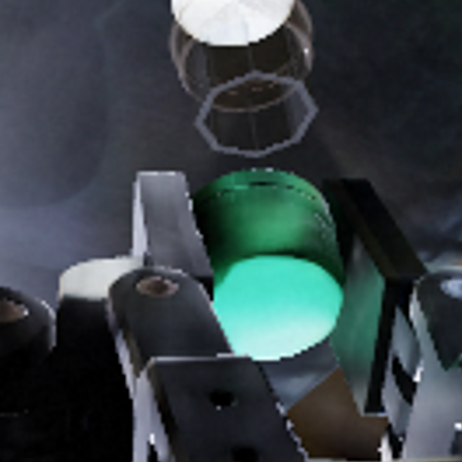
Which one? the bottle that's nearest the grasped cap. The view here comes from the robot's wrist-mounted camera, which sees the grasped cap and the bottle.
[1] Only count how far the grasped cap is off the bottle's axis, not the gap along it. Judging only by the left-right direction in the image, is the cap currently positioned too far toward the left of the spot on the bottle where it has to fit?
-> Yes
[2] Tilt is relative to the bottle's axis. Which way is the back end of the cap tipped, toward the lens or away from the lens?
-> Toward the lens
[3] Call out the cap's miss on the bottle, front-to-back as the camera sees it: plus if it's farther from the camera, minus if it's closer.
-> +5 mm
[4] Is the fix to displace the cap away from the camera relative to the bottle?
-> No
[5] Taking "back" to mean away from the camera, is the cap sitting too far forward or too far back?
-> too far back
